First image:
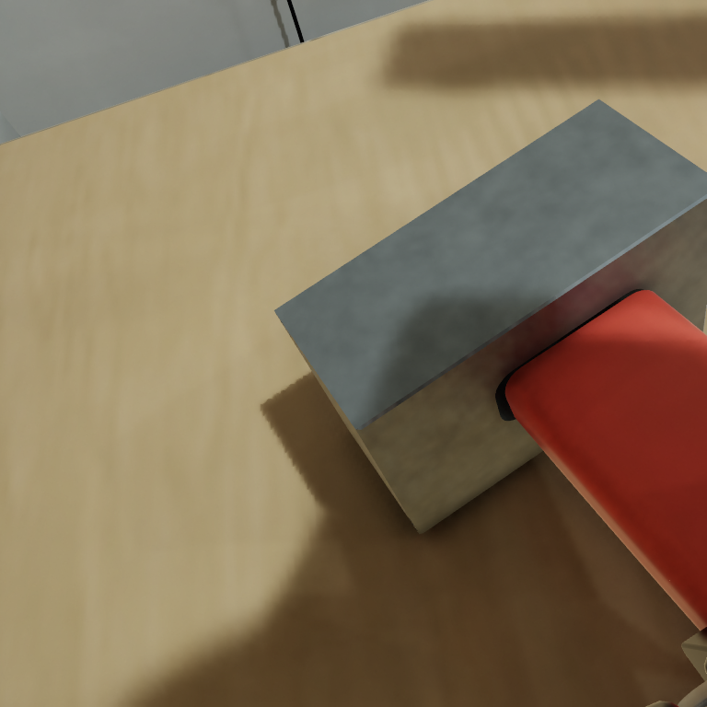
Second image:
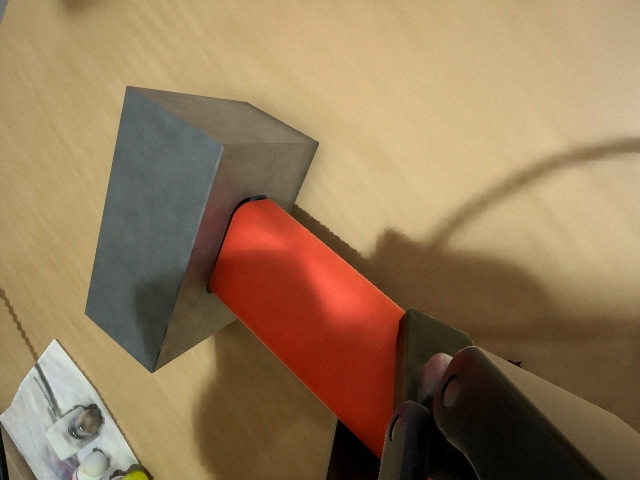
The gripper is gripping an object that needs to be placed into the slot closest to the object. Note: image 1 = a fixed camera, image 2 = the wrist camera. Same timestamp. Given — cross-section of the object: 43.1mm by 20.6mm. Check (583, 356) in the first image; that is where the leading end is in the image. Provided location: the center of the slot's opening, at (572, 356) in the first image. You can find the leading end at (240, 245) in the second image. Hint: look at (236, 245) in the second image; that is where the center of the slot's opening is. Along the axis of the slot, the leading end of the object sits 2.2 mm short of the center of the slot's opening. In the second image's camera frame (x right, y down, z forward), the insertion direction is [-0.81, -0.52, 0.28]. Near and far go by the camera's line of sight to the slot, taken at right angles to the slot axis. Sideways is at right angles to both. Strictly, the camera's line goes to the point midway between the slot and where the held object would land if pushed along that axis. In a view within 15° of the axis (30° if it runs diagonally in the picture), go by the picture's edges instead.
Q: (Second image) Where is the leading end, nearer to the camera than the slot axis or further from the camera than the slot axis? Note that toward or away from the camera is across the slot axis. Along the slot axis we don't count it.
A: Nearer
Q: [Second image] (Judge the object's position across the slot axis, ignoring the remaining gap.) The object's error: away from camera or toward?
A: Toward the camera.
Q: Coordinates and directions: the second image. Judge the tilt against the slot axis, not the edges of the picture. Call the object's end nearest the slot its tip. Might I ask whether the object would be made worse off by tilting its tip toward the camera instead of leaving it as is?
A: No
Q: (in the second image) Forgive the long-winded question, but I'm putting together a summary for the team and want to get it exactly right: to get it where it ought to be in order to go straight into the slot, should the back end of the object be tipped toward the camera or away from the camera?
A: Away
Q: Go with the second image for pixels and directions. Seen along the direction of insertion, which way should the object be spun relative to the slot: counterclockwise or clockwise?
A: It should be spun clockwise.
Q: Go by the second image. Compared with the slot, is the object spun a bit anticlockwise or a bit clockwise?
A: anticlockwise
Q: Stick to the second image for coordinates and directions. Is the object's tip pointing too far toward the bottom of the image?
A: No
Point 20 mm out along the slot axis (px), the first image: (629, 413)
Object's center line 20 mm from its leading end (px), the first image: (637, 409)
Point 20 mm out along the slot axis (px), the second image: (276, 272)
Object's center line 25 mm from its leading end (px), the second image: (283, 286)
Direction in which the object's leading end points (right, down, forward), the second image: [-0.72, -0.58, 0.38]
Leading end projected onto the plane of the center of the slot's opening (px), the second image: (236, 242)
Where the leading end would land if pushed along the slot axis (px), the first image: (577, 350)
